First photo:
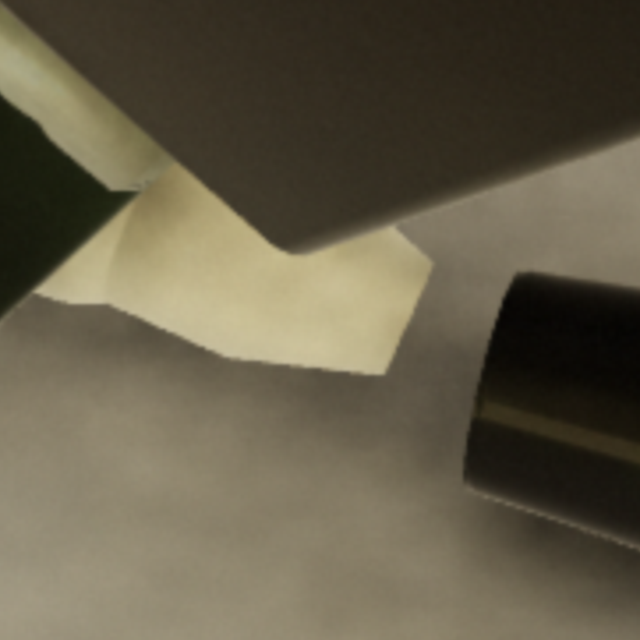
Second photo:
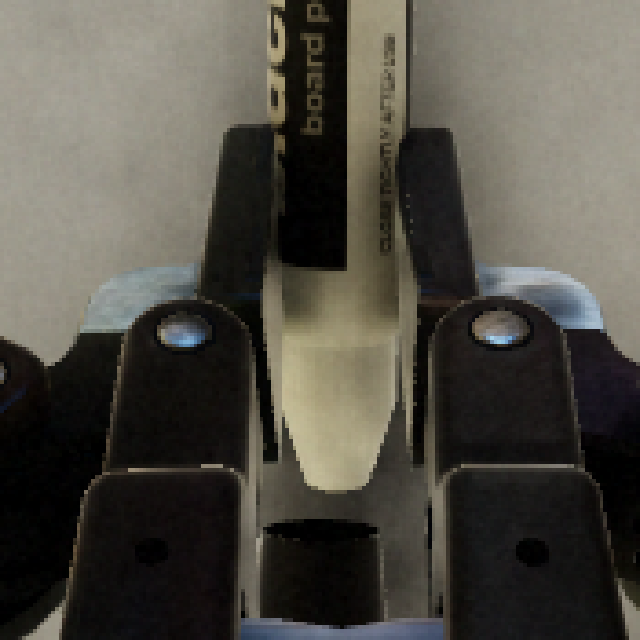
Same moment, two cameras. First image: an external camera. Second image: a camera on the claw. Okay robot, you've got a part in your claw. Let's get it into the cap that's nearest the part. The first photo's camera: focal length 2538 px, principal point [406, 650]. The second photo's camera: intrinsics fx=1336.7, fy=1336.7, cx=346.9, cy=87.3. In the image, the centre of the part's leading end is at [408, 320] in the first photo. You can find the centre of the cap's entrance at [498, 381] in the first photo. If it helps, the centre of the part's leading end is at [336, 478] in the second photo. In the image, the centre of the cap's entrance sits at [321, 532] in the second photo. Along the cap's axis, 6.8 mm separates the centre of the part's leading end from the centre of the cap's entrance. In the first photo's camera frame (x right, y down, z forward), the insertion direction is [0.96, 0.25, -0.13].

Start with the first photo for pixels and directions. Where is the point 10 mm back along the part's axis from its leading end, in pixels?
[270, 256]
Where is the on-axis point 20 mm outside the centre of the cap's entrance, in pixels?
[209, 309]
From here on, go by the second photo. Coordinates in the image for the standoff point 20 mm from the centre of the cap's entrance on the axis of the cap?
[323, 369]
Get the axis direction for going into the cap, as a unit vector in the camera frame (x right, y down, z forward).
[-0.01, 0.99, -0.14]
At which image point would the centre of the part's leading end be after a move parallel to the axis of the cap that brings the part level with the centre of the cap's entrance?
[336, 535]
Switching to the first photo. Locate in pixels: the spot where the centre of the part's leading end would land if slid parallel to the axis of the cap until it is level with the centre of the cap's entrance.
[508, 344]
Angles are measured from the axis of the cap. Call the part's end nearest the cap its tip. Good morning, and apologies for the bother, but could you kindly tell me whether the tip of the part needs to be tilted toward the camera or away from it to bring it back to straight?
Toward
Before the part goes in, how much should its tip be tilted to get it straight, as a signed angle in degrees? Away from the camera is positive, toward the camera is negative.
-9°
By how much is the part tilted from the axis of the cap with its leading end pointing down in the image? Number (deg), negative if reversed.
11
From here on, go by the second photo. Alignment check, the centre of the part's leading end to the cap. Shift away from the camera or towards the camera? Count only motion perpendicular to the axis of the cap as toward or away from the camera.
Away
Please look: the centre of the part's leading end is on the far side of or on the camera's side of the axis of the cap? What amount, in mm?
1.6 mm to the camera's side
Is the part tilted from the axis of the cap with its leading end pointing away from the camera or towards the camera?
Away
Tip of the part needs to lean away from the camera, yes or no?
No
